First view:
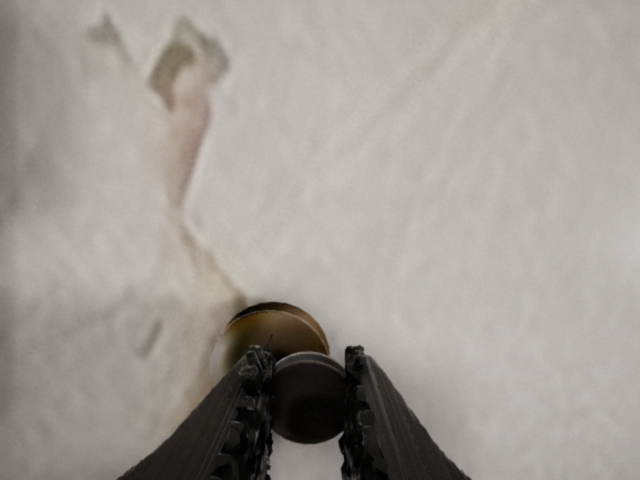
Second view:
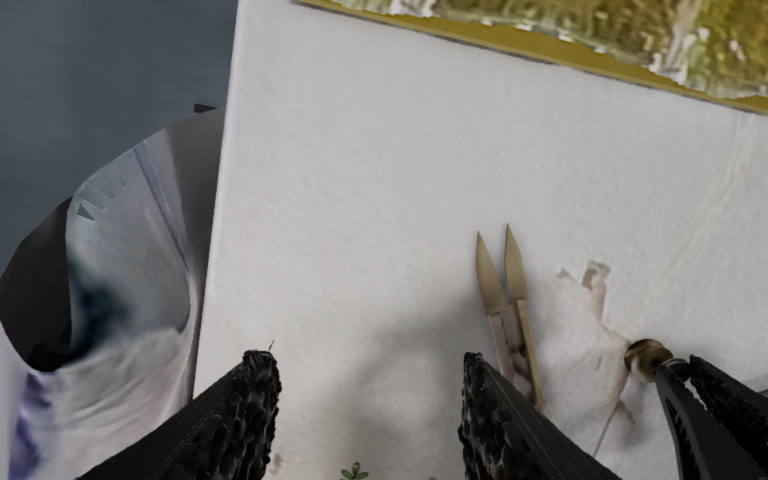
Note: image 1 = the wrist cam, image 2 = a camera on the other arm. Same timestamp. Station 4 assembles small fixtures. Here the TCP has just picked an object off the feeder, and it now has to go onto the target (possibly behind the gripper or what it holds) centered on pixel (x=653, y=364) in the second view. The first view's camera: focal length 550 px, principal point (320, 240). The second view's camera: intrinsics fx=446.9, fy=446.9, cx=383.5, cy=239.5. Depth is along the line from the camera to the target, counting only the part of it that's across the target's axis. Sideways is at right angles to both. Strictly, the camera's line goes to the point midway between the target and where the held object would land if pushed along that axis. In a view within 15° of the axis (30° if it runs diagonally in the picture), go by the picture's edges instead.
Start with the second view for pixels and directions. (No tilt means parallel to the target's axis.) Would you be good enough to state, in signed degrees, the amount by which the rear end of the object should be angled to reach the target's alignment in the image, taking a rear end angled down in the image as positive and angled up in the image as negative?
-5.3°
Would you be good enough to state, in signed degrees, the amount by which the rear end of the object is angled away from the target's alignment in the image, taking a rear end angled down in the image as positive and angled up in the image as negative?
+5.3°
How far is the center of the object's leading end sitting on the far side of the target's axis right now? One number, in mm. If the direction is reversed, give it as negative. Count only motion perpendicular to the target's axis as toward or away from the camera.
+5.7
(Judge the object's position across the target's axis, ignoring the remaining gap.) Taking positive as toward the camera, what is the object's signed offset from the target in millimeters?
-5.7 mm
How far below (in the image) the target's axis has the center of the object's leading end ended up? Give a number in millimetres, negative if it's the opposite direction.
-5.5
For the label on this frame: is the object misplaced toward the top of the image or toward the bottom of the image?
Top
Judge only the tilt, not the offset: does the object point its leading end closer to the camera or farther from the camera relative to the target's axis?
closer
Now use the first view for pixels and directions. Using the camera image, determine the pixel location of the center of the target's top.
(270, 370)
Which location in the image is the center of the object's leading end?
(308, 391)
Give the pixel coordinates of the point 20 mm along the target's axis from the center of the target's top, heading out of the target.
(258, 414)
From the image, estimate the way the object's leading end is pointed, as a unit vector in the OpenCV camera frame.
[0.01, -0.28, 0.96]
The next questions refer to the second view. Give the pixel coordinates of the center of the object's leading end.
(672, 369)
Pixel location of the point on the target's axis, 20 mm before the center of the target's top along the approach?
(675, 386)
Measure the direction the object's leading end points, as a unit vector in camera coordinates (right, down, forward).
[-0.05, -0.45, 0.89]
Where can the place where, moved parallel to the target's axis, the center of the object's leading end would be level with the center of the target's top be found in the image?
(667, 364)
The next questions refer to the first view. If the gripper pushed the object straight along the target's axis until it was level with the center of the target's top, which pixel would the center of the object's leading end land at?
(308, 383)
